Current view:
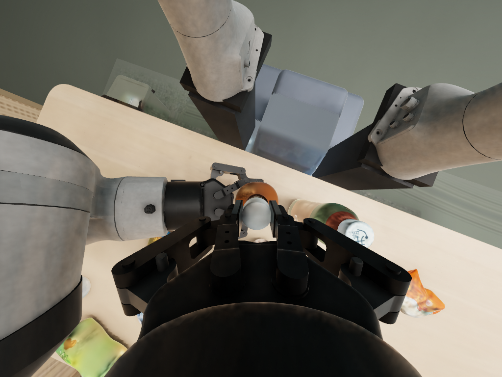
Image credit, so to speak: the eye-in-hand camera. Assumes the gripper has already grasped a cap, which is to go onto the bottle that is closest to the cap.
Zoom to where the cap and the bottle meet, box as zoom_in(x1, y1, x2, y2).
zoom_in(210, 150, 310, 250)
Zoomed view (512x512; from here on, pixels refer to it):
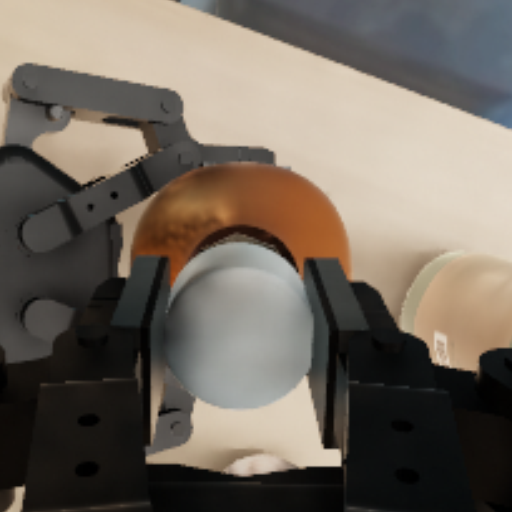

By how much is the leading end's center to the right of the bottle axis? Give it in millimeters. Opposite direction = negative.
-0.3

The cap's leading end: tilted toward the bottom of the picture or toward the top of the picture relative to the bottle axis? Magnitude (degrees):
16° up

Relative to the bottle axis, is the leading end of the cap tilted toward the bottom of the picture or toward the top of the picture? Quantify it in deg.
16° up

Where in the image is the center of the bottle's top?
(239, 289)

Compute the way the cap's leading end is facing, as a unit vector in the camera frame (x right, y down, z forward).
[0.02, -0.24, 0.97]

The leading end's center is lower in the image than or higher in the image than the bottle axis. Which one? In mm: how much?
3.4 mm lower

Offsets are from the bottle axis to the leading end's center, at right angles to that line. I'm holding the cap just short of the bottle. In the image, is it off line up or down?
down

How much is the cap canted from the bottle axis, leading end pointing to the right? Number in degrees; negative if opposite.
-1

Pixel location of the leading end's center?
(238, 307)

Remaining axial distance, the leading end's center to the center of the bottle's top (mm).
Can't tell exactly from nearly end-on: roughly 1 to 18 mm. A side view would help.

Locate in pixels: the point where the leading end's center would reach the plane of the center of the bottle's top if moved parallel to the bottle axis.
(238, 304)

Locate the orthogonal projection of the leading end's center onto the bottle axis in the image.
(239, 291)
